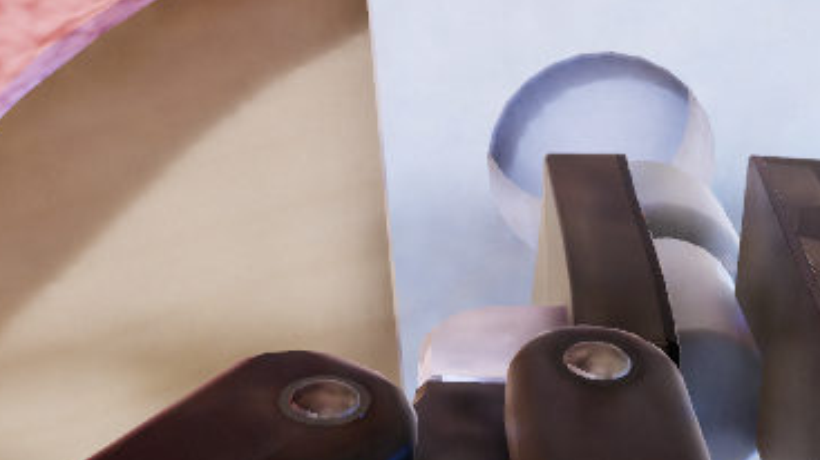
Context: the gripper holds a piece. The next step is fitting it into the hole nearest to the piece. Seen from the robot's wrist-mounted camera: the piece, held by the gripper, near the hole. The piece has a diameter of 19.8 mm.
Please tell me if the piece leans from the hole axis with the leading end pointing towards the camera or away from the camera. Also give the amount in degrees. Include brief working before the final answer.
Leading end at (636, 245)
30 mm back along its center line: (676, 354)
If it were straight, that would be at (676, 362)
The difference has a component of 7.2 px towards the camera
At about 9.98 px/mm, that's 7.2 / 9.98 = 0.7 mm
Its back end leans asin(0.7 / 30) = 1° that way, so its leading end points away from the camera
=> away, 1 degree
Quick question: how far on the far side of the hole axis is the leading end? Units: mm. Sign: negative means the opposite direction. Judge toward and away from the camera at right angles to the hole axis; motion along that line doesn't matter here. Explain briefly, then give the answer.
Leading end at (636, 245), hole at (601, 161)
Gap along the axis ≈ 10.2 mm
Pushed straight in, it lands at (625, 212)
Its miss has a component of 55.4 px away from the camera
Scale that way ≈ 8.4 px/mm
Offset = 55.4 / 8.4 = 6.6 mm
=> 6.6
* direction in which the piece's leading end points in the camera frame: [-0.01, -0.23, 0.97]
